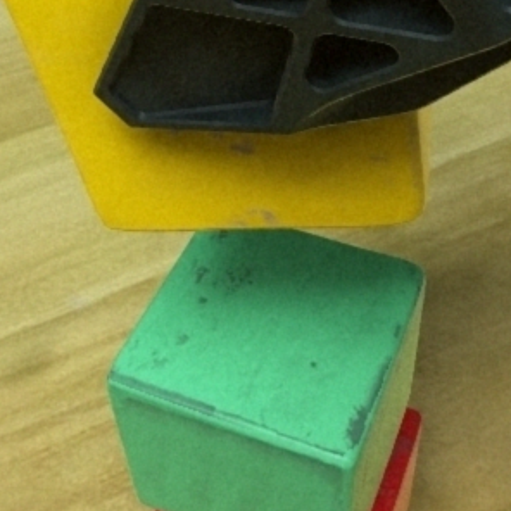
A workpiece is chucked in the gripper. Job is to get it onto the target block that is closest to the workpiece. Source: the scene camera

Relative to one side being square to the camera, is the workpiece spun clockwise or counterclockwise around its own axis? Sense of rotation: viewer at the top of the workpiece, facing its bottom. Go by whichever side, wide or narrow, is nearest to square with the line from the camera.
Clockwise

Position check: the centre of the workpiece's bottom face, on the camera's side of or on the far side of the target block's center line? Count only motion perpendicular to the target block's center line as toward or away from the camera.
Far side

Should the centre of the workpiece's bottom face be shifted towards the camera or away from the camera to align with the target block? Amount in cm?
Towards, 0.45 cm

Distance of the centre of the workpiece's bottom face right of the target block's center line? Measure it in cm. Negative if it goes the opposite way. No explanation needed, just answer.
0.23

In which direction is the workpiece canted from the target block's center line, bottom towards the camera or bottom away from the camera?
Towards

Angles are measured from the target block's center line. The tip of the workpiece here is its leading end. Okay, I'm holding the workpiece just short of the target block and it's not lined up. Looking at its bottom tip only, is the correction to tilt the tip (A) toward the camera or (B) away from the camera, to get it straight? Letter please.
B

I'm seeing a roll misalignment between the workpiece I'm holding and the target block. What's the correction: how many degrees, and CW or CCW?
13.3° CW

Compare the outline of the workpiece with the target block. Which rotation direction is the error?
Counterclockwise

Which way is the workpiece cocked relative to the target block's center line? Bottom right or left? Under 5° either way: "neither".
Right

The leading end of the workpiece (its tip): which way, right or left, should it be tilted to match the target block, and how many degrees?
Left, 8.4°

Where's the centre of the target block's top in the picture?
(271, 317)

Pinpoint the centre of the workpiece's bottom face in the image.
(279, 130)

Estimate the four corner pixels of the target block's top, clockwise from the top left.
(209, 202), (430, 261), (353, 468), (98, 378)

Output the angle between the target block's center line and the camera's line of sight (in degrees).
38.1°

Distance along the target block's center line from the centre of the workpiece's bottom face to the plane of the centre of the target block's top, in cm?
3.46 cm

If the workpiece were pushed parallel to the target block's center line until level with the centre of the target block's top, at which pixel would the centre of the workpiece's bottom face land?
(285, 294)
